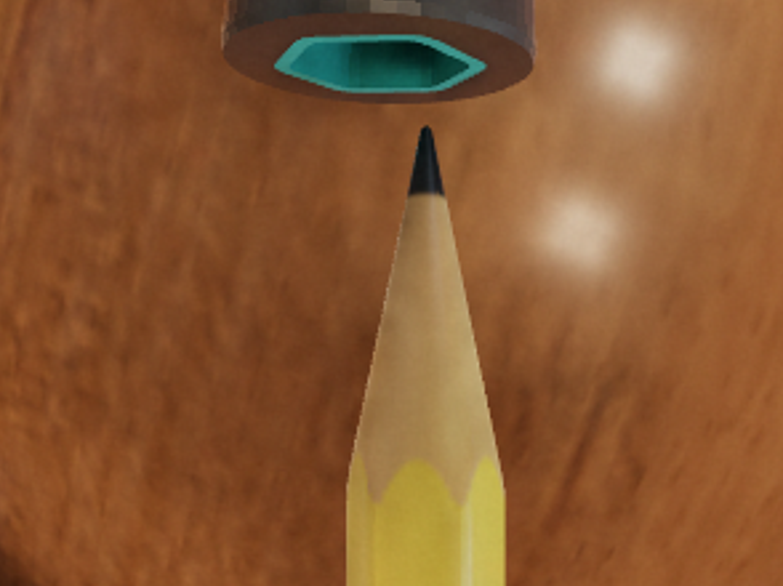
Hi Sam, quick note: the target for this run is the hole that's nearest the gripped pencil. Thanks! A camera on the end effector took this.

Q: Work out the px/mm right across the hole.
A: 18.1
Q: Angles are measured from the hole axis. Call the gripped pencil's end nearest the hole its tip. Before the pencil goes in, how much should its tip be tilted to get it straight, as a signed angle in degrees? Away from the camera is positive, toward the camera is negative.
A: -10°
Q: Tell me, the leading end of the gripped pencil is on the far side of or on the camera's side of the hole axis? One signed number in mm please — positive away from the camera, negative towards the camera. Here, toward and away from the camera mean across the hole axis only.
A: 1.4
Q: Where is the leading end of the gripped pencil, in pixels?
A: (426,125)
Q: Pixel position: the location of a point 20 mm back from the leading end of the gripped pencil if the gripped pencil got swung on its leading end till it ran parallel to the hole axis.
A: (418,480)
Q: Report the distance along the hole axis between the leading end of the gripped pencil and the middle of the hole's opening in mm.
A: 2.9 mm
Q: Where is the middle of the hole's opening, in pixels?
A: (377,67)
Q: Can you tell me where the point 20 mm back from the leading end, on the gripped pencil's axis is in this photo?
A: (424,493)
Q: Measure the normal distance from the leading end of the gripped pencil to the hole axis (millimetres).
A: 3.1 mm
